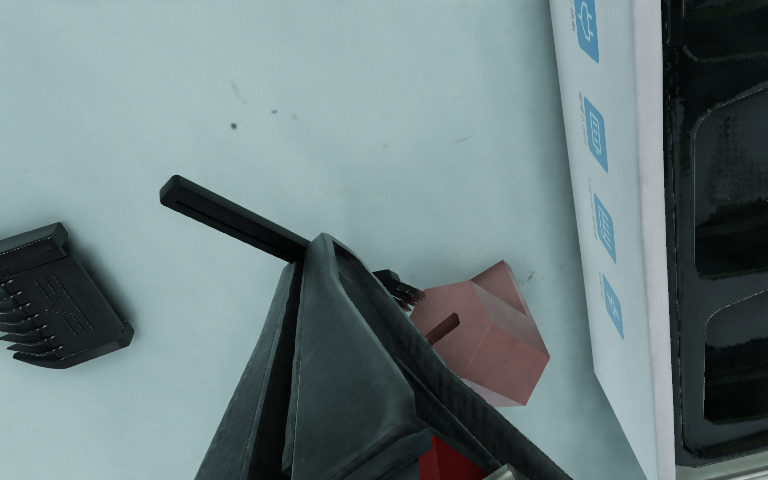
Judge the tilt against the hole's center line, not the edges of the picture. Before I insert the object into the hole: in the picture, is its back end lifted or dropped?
Dropped
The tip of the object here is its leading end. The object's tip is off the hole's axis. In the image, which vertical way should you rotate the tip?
Down
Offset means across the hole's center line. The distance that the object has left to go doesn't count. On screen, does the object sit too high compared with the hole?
Yes
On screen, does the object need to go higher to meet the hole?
No
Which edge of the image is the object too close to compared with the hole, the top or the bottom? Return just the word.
top
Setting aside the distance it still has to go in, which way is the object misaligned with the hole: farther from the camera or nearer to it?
Farther
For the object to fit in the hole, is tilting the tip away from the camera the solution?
No
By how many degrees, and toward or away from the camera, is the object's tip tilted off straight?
2 degrees, away from the camera.
